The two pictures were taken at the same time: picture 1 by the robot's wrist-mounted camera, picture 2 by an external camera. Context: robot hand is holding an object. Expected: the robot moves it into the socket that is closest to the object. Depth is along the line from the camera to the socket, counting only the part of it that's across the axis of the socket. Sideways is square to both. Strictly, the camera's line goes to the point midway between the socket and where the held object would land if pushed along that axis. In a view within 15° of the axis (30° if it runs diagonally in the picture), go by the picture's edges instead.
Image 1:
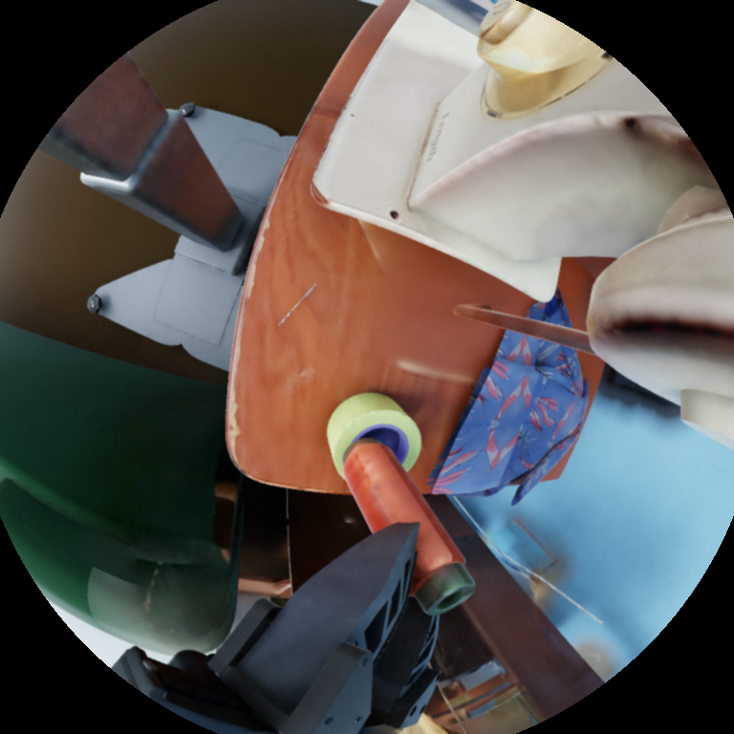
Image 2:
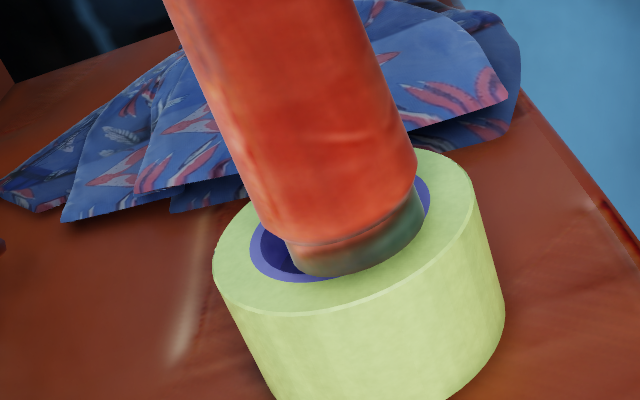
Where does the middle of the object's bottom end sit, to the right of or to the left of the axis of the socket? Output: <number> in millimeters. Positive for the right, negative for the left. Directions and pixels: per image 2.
3.1
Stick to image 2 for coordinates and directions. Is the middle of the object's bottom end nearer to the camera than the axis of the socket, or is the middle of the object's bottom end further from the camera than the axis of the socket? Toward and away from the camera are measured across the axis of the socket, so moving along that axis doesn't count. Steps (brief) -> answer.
Image 2: leading end at (356, 232), socket at (337, 219)
Image 1: leading end at (364, 457), socket at (379, 452)
Let g be the gap along the axis, d the offset away from image 2's camera, and s the offset to the right in image 2
s ≈ 3.1 mm
In image 2 it looks -4.2 mm out along the axis: 0.85 g + 0.52 d - 0.01 s = -4.2
In image 1 it looks -10.8 mm across the axis (right is positive): 0.84 d - 0.54 s = -10.8
Solving: g = 1.7 mm, d = -10.9 mm
Answer: Nearer
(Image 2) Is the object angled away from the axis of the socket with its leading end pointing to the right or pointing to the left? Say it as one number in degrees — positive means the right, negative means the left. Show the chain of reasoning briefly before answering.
Leading end at (356, 232)
50 mm back along its center line: (270, 26)
If it were straight, that would be at (279, 27)
The difference has a component of 7.9 px to the left
At about 5.17 px/mm, that's 7.9 / 5.17 = 1.5 mm
Its tail end leans asin(1.5 / 50) = 2° that way, so its leading end points to the right
Answer: 2
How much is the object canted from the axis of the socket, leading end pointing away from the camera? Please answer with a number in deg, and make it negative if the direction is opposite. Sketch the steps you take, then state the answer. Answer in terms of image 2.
If it were straight, the object would be seen about 57° from end-on
It's seen about 60° from end-on
Its tail end leans 60 - 57 = 3° further from the camera, so its leading end points nearer to the camera
Answer: -3
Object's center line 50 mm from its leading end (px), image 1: (392, 502)
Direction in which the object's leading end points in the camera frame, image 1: [-0.31, -0.21, 0.93]
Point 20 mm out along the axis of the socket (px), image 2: (310, 148)
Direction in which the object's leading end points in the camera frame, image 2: [0.36, 0.82, 0.45]
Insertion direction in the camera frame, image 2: [0.32, 0.81, 0.50]
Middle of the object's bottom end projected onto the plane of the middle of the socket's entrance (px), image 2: (359, 238)
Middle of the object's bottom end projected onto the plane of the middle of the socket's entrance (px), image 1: (363, 456)
